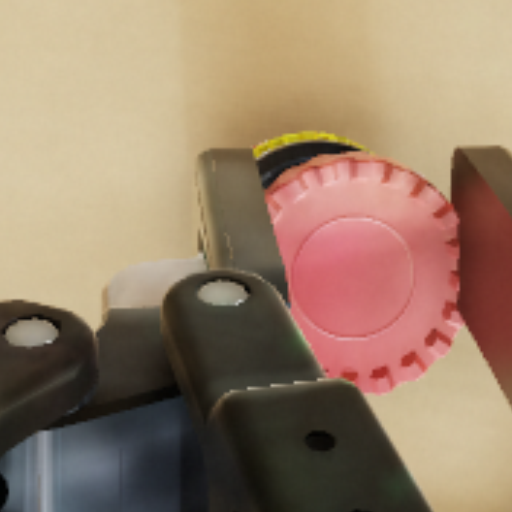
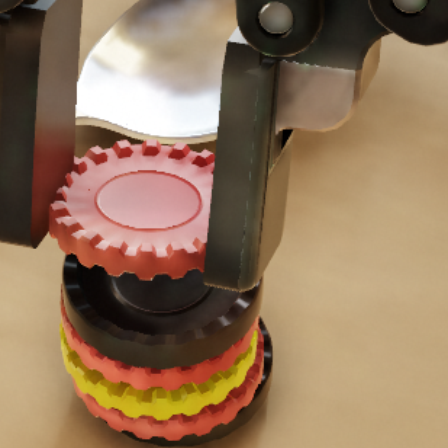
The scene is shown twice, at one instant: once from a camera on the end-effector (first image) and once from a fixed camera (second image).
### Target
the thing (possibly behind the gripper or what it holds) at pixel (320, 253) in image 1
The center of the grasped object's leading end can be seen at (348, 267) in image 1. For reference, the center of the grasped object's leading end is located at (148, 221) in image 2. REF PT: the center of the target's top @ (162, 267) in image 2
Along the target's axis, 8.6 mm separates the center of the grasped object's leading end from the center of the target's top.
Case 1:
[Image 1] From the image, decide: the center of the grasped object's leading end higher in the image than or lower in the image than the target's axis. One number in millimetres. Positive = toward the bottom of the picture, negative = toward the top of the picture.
1
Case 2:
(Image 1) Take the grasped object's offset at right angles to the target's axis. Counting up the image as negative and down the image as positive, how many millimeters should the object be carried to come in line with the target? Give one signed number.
-1 mm
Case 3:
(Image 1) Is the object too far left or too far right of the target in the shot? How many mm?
Right, 2 mm
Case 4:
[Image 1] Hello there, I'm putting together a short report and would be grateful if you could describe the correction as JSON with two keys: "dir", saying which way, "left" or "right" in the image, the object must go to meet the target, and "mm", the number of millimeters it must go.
{"dir": "left", "mm": 2}
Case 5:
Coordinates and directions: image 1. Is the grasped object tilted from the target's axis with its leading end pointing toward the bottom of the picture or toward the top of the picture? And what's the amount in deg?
15° up
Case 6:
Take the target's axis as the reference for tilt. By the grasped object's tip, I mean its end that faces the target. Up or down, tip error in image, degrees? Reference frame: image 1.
Up 15°
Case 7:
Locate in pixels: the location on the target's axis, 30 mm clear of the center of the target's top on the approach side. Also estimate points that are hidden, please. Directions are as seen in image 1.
(356, 267)
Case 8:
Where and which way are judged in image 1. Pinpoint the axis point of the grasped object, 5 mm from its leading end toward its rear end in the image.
(355, 279)
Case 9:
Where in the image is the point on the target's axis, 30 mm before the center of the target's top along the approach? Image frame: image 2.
(157, 136)
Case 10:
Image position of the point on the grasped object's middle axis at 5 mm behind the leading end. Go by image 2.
(149, 194)
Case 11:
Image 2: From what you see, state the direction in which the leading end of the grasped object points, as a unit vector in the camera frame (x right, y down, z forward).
[0.01, 0.81, 0.58]
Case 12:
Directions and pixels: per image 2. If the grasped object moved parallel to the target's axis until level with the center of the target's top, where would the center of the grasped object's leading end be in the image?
(149, 257)
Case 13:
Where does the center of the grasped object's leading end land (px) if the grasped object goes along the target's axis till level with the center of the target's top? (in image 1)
(338, 263)
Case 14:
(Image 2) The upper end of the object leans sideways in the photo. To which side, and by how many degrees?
Right, 4°
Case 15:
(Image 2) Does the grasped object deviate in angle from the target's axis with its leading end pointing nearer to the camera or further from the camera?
nearer
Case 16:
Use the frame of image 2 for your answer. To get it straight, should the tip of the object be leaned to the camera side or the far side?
Lean it 14° to the far side.
